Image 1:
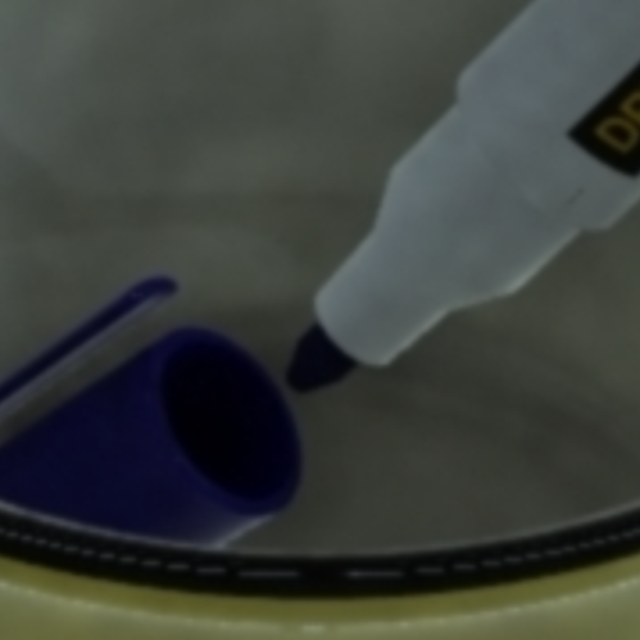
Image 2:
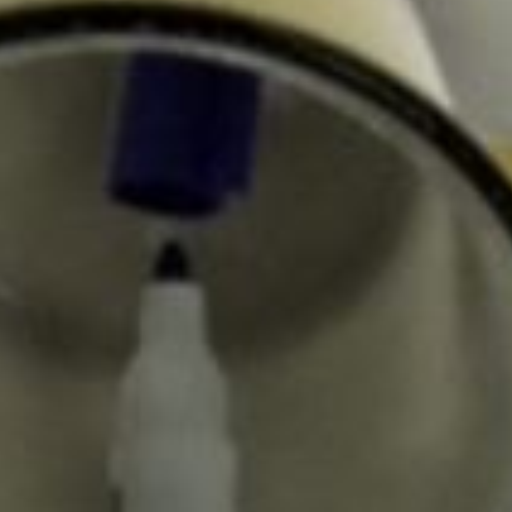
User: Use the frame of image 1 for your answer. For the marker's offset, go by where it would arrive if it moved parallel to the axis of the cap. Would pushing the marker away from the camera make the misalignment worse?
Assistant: Yes
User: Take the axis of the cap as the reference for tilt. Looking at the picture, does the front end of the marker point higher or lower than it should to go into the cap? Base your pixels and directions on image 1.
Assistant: lower
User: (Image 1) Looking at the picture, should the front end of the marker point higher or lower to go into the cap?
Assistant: higher
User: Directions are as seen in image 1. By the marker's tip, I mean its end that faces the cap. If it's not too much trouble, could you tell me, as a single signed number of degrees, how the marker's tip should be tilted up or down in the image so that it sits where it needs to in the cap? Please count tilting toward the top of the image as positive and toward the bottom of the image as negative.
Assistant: +10°
